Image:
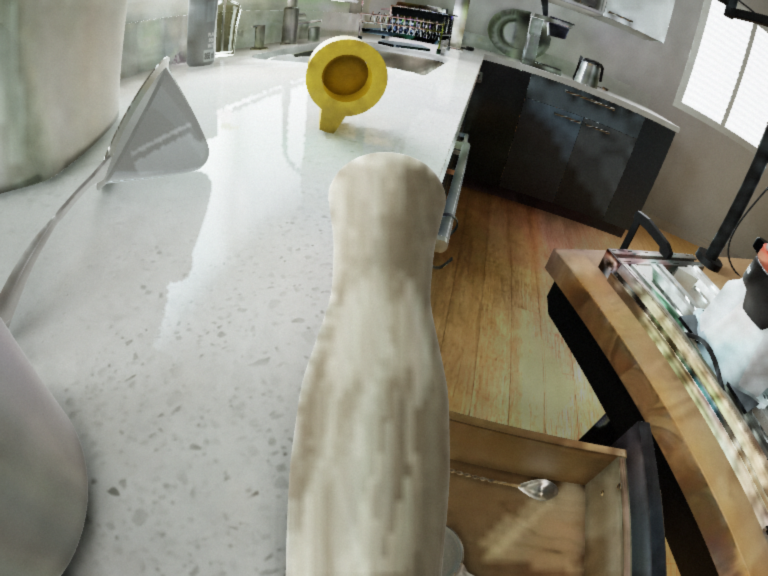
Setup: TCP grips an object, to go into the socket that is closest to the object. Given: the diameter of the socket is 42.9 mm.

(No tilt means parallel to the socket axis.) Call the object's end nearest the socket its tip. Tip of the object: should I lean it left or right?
Left.
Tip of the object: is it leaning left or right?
Right.
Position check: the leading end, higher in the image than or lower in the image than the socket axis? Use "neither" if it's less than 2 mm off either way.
higher
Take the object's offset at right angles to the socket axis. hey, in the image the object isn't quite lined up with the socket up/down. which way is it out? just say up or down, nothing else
up
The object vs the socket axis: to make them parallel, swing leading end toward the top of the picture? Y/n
no
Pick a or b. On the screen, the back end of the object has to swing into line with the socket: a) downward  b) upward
b
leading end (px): (387, 186)
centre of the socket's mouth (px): (347, 78)
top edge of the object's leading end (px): (387, 148)
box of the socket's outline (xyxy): [321, 54, 372, 102]
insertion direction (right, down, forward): [-0.16, -0.66, 0.73]
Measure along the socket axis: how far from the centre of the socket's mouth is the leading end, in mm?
Hard to tell when looking along the axis: roughly 208 to 243 mm. A side view would help.
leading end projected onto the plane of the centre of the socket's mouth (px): (343, 74)
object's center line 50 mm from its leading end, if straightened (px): (424, 284)
